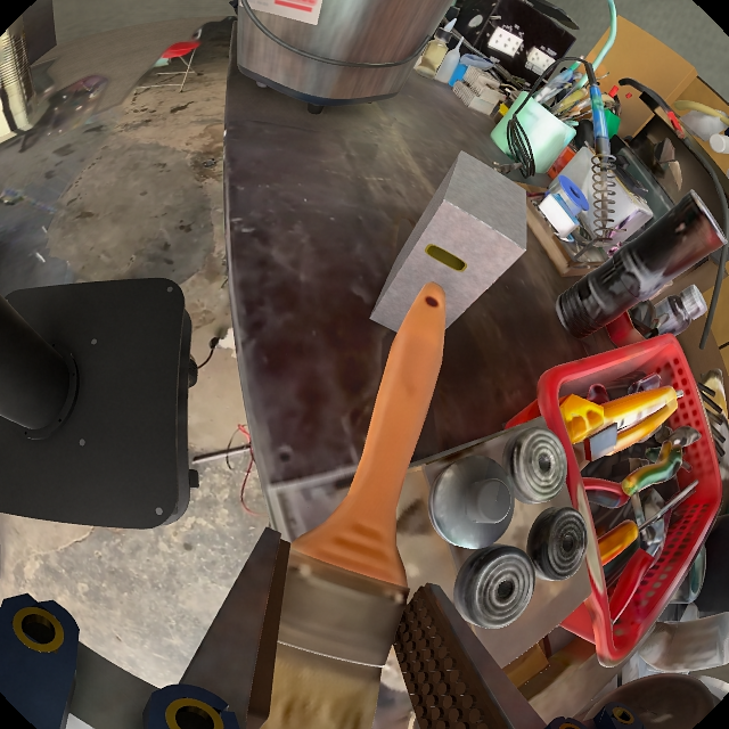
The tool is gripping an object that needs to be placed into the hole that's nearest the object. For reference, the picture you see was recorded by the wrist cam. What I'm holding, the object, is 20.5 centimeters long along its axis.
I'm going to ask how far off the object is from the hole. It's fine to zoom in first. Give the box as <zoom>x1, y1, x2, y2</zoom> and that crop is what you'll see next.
<zoom>300, 180, 560, 440</zoom>
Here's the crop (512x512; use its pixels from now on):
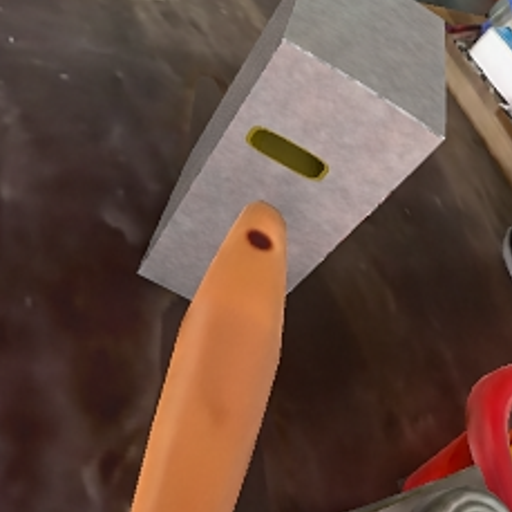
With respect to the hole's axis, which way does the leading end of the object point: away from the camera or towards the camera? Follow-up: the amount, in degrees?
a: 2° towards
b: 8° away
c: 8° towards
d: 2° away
b
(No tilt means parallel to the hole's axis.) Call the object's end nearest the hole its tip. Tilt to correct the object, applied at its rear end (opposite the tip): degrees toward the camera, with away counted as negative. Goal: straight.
-8°
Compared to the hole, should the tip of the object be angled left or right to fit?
Right.
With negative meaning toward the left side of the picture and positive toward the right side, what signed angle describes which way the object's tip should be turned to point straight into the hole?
+2°
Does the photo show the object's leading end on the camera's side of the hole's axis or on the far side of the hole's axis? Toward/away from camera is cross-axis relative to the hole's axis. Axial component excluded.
Far side
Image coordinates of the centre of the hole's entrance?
(287, 153)
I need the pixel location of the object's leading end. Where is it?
(266, 208)
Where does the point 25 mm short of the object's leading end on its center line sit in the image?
(249, 275)
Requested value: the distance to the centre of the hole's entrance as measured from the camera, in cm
17.8 cm
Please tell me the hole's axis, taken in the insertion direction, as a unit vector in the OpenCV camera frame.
[0.34, -0.82, 0.46]
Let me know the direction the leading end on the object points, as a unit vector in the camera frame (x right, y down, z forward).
[0.30, -0.75, 0.58]
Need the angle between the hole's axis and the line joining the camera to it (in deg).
41
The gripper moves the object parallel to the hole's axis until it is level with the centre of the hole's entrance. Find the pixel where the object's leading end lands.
(281, 160)
